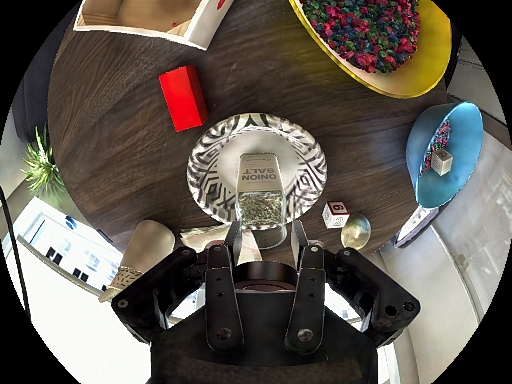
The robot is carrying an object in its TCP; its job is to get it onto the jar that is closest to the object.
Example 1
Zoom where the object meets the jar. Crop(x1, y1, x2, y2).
crop(200, 190, 330, 320)
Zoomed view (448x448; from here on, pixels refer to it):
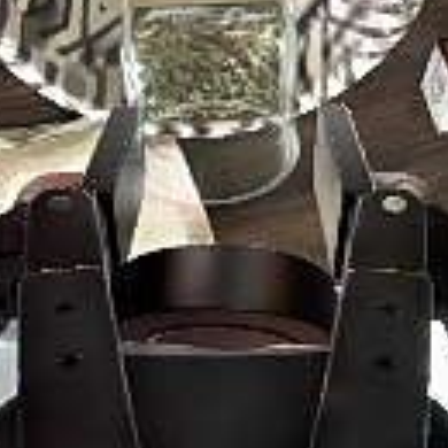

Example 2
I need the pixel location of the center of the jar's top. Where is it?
(213, 157)

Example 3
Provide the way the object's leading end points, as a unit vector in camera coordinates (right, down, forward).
[0.07, -0.62, 0.78]

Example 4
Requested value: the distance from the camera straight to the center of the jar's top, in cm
13.9 cm

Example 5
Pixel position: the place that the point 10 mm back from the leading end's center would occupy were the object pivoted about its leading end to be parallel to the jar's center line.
(225, 343)

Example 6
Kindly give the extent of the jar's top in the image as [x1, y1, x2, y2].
[129, 100, 299, 203]

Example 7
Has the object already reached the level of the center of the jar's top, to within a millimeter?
No

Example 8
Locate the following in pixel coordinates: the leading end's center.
(223, 296)

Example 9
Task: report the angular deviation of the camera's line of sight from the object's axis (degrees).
65°

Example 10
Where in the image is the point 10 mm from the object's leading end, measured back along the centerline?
(221, 343)

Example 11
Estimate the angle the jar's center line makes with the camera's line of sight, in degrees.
52°

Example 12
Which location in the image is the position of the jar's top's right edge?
(299, 152)

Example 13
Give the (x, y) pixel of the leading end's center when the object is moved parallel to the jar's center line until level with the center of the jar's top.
(216, 164)

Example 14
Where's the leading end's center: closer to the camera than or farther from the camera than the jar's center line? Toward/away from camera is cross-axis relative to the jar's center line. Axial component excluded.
Farther

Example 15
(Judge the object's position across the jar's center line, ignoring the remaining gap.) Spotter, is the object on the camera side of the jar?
No

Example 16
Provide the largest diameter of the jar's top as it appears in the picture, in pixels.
171 px

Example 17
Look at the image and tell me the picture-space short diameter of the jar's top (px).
103 px

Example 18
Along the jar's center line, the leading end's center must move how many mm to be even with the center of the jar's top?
33 mm
